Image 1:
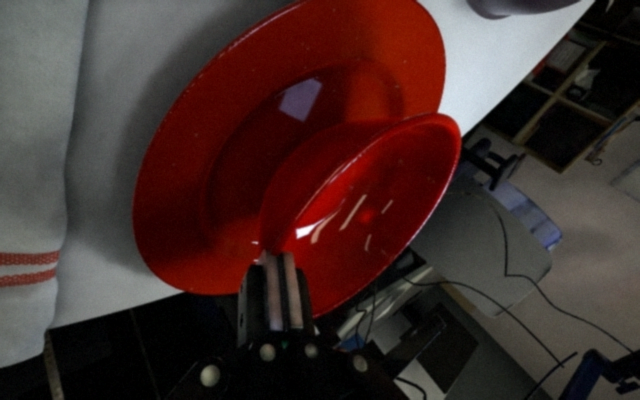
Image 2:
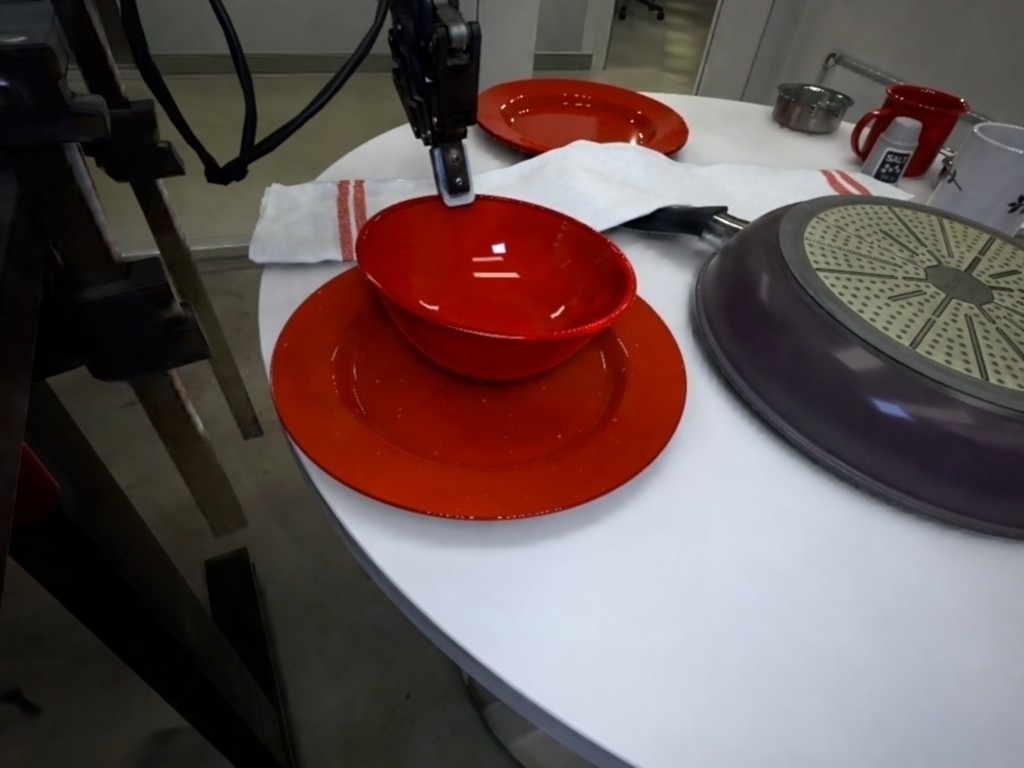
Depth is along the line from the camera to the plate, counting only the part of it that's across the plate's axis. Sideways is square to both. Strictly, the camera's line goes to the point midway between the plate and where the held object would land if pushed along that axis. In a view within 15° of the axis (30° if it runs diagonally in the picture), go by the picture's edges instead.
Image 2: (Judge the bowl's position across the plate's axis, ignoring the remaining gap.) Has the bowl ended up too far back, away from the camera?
Yes

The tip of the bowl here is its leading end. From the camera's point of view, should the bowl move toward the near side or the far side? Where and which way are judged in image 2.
Toward the near side.

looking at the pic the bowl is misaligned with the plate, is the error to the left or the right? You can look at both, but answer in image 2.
to the right

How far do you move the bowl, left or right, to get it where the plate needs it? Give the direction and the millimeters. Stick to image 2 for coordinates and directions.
2.5 mm left

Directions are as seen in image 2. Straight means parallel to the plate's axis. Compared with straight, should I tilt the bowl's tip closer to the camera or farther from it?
Farther from the camera.

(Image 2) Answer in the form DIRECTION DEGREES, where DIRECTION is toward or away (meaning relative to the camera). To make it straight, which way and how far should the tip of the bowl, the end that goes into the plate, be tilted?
away 3

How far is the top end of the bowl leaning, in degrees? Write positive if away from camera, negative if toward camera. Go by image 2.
+3°

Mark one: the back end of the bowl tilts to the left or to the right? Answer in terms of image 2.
right

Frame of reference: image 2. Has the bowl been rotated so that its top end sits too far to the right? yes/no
yes
